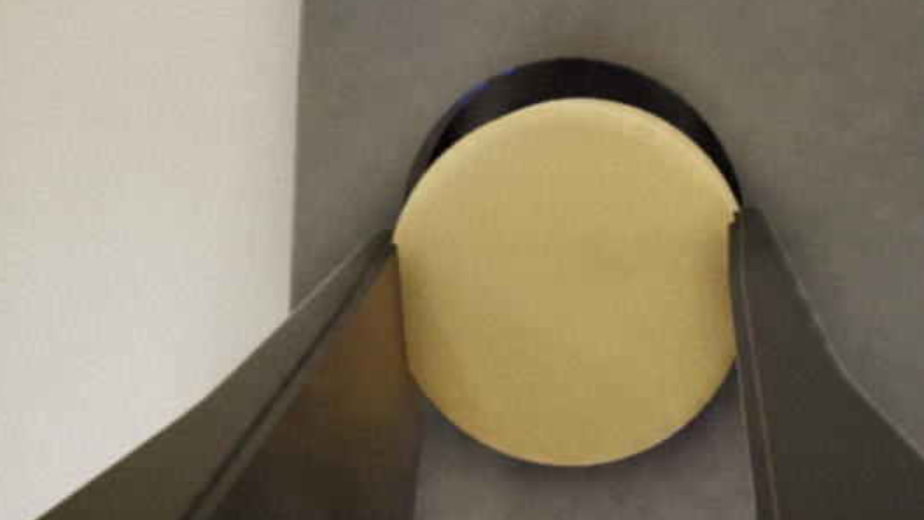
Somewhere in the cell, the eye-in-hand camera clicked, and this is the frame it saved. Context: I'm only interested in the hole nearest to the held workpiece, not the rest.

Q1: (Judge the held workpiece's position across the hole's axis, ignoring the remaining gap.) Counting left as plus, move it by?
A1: 1 mm

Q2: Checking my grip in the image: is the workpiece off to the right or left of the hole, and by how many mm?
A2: Right, 1 mm

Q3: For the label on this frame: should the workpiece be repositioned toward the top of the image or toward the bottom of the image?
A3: Top

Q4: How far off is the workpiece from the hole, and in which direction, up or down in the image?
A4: 3 mm down
